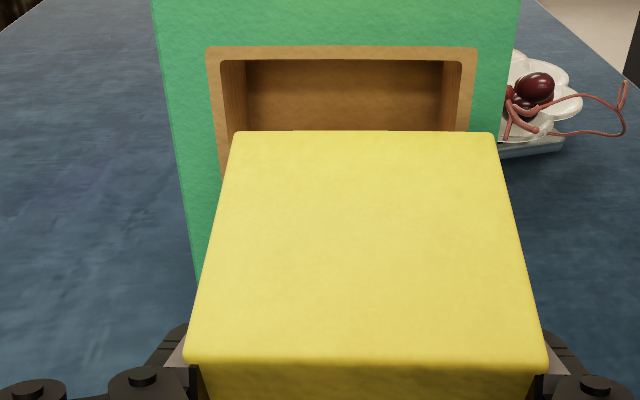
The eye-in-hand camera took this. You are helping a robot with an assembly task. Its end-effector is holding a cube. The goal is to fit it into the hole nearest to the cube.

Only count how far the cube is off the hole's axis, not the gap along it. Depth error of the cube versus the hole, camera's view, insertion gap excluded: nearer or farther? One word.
farther
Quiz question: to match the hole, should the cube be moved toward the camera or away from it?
Toward it
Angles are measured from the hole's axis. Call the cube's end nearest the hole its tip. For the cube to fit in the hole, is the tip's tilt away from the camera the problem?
No
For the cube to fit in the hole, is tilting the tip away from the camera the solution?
Yes
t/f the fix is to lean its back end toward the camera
true
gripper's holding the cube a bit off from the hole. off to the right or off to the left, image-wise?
to the right
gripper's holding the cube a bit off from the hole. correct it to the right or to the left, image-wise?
to the left
